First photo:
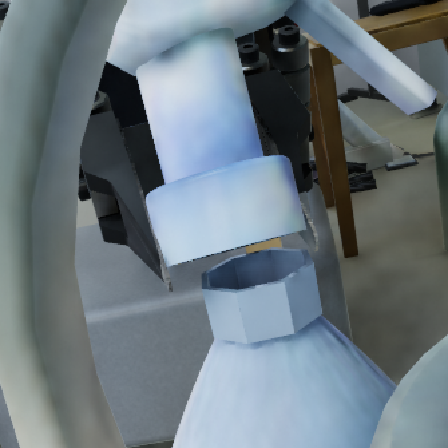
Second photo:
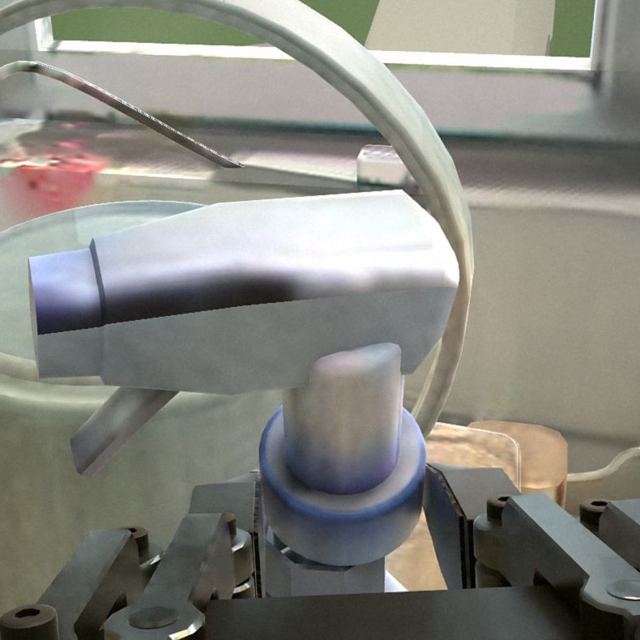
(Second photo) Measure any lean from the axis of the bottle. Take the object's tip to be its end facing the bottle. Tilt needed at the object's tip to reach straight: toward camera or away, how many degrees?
Toward, 17°
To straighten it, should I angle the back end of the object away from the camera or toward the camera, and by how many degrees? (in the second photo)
Away from the camera, 17 degrees
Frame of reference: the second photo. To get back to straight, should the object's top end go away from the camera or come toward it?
Away
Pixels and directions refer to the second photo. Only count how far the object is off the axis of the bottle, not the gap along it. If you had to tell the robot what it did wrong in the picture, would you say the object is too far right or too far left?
I'd say it's too far right.
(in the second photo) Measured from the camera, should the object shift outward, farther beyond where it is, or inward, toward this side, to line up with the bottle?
Inward
